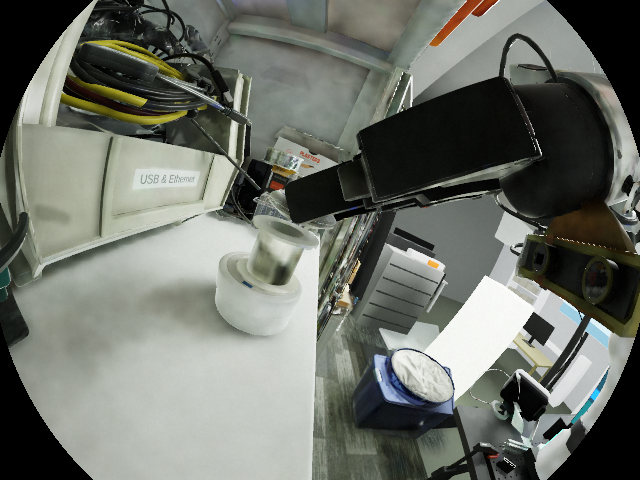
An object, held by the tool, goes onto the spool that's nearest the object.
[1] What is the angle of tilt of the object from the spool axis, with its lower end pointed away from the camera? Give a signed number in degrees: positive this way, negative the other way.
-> 2.9
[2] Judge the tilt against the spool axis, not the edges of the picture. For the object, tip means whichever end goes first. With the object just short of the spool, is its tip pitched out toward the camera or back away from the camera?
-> Back away from the camera
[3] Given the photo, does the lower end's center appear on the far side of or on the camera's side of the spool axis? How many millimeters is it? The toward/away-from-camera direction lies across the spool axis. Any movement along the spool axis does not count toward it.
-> Unclear from this view: probably between 2.0 mm to the far side and 13.0 mm to the far side. A closer look or another angle would help.
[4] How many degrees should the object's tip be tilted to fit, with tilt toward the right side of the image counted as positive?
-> 2.9°
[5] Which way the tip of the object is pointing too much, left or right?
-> It points too much to the left.
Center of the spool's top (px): [286, 228]
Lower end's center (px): [298, 218]
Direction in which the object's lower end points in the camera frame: [-0.43, 0.86, 0.27]
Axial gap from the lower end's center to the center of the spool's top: 7.7 mm
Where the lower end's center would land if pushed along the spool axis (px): [294, 229]
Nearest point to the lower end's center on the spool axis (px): [290, 216]
